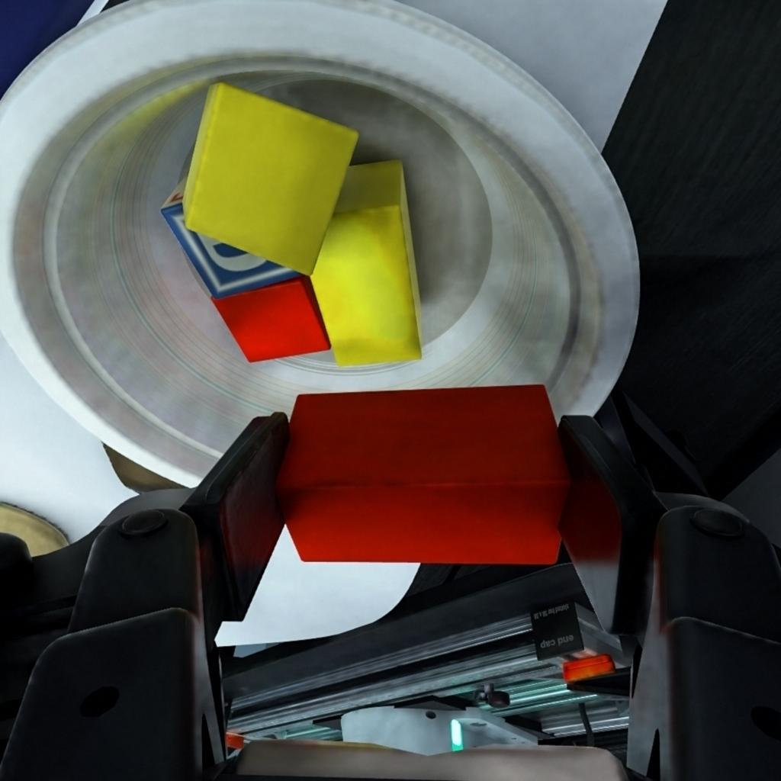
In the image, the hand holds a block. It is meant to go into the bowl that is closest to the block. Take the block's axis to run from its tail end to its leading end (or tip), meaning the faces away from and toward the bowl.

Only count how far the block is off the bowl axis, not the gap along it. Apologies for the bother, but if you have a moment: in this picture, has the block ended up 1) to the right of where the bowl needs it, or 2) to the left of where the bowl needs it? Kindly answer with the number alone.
1
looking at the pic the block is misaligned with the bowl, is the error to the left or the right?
to the right
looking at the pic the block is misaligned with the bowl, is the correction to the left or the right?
to the left
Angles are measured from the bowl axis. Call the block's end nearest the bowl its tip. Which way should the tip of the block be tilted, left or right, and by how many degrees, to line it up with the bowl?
Left, 2 degrees
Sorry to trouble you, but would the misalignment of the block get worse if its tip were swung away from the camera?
Yes
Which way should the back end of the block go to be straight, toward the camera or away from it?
Away from the camera, by 7°.
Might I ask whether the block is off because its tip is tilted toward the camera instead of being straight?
No
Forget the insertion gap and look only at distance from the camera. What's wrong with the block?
Too far from the camera.
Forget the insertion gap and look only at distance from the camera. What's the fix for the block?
Move it toward the camera.
